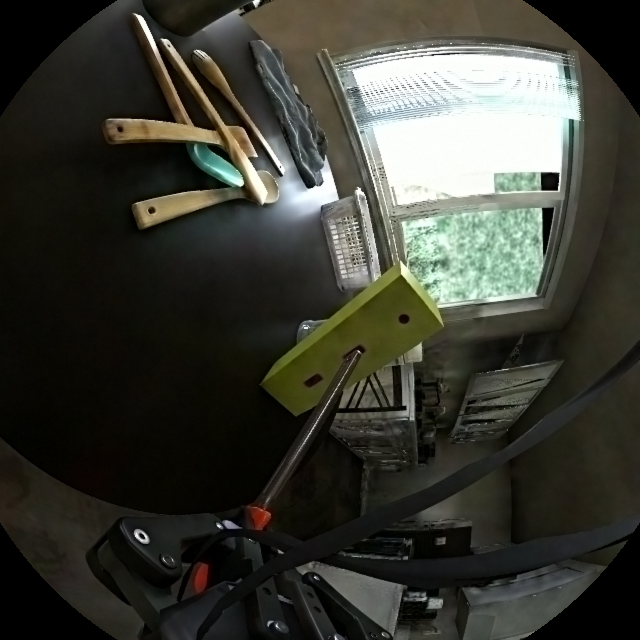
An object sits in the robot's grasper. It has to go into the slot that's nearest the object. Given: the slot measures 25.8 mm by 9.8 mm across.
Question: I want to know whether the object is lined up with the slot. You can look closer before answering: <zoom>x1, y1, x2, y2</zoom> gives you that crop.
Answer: <zoom>290, 310, 400, 420</zoom>
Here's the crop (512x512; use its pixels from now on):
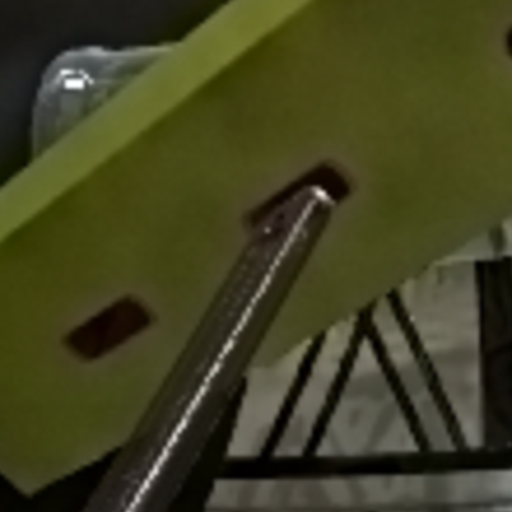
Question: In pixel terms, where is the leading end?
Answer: [303, 203]
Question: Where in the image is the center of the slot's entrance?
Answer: [298, 204]
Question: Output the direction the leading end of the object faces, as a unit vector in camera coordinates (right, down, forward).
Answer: [0.43, -0.48, 0.76]
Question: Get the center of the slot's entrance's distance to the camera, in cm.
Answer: 27.5 cm
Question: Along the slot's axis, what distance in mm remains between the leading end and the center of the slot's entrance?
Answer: 9 mm
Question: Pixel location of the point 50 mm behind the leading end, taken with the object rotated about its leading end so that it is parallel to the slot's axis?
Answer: [260, 353]
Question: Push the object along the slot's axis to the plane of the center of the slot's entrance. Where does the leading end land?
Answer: [309, 180]
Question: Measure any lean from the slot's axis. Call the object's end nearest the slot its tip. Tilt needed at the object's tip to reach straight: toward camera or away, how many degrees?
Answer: Away, 6.0°
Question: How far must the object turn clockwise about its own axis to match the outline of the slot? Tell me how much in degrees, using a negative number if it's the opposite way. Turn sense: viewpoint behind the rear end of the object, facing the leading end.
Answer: 3.5
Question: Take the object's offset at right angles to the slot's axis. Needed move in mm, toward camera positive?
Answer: -7 mm
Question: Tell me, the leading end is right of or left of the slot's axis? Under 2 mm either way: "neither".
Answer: neither
